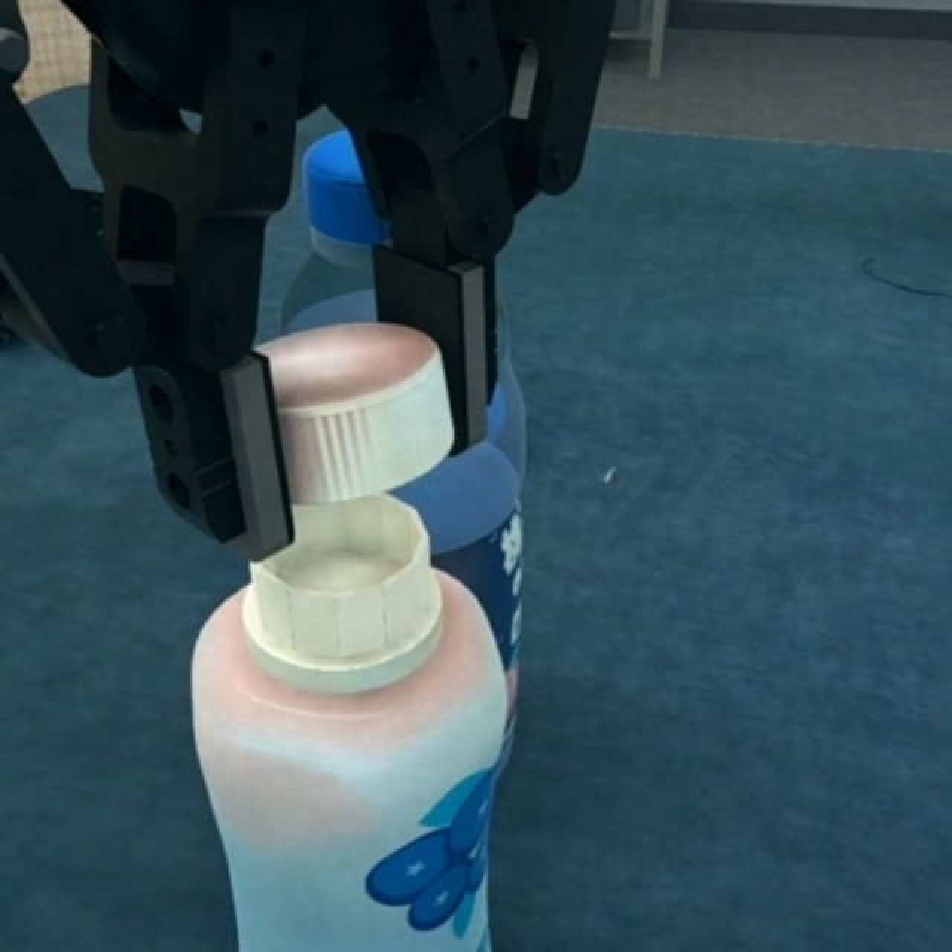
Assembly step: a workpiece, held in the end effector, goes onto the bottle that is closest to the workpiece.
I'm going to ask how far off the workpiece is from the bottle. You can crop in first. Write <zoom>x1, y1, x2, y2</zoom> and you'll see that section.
<zoom>110, 270, 570, 730</zoom>
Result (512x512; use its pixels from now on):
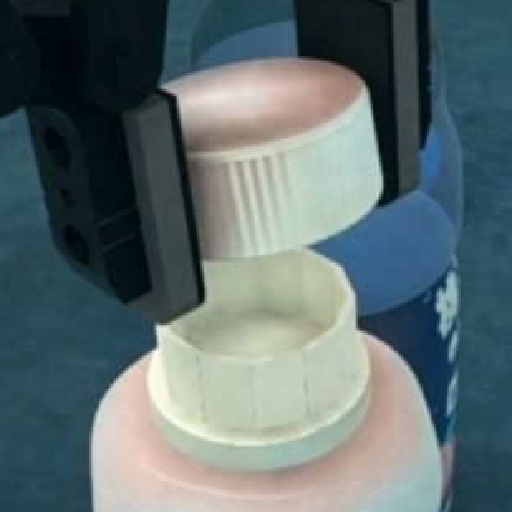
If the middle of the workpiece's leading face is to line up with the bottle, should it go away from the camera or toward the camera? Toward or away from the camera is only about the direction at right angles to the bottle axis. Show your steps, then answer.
Leading end at [260, 203], bottle at [254, 299]
Gap along the axis ≈ 20.8 mm
Pushed straight on, it lands at [267, 305]
Its miss has a component of 7.3 px toward the camera
Scale that way ≈ 3.58 px/mm
Offset = 7.3 / 3.58 = 2.0 mm
Answer: away
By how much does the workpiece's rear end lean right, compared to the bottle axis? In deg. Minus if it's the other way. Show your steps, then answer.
Leading end at [260, 203]
10 mm back along its center line: [248, 146]
If it were straight, that would be at [256, 150]
The difference has a component of 7.1 px left
At about 6.37 px/mm, that's 7.1 / 6.37 = 1.1 mm
Its rear end leans asin(1.1 / 10) = 6° that way, so its leading end points right
Answer: -6
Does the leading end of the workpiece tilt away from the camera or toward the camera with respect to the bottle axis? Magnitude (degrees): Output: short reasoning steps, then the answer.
If it were straight, the workpiece would be seen about 56° from end-on
It's seen about 66° from end-on
Its rear end leans 66 - 56 = 10° away from the camera, so its leading end points toward the camera
Answer: 10 degrees toward
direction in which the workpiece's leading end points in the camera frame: [0.13, 0.89, 0.44]
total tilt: 11 degrees
